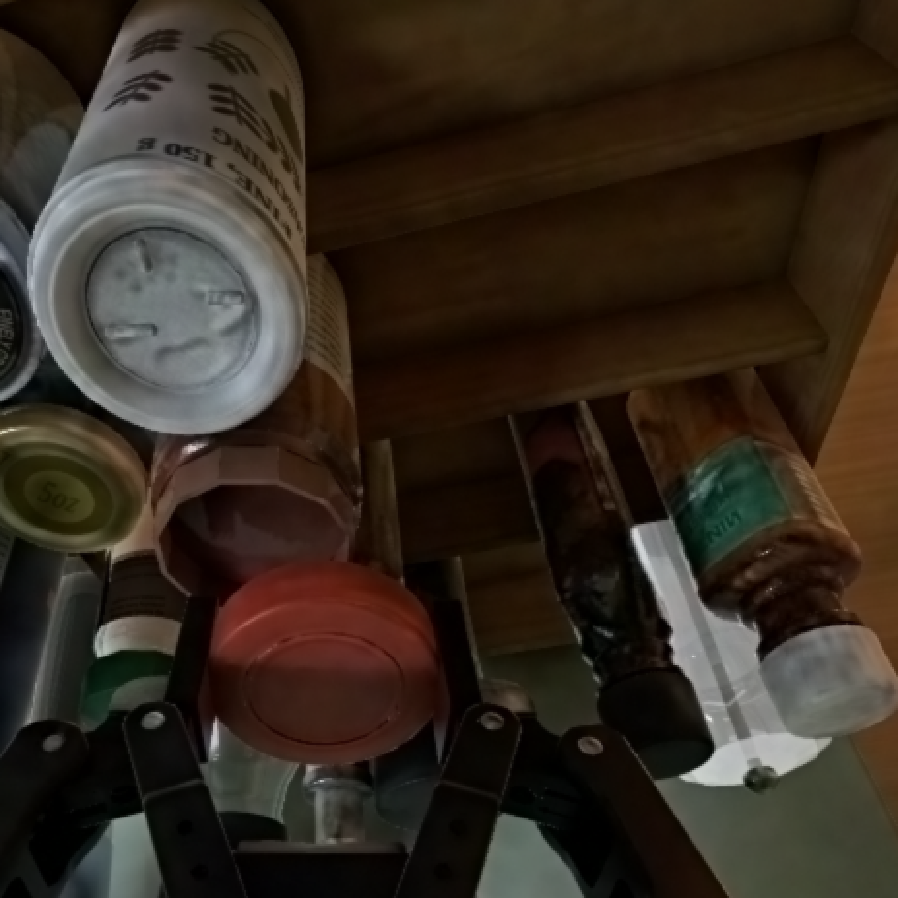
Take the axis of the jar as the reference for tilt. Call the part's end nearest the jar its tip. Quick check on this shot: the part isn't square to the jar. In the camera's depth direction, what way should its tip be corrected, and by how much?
Toward the camera, 12°

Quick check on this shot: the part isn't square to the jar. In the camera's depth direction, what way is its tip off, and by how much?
Away from the camera, 12°

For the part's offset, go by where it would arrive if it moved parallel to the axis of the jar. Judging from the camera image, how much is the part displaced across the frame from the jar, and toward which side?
16.9 mm toward the right

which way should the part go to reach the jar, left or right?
left

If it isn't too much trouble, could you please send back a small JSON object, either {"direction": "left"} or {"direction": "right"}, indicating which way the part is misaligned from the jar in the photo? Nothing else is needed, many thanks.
{"direction": "right"}

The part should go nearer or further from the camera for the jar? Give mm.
Nearer, 14.8 mm.
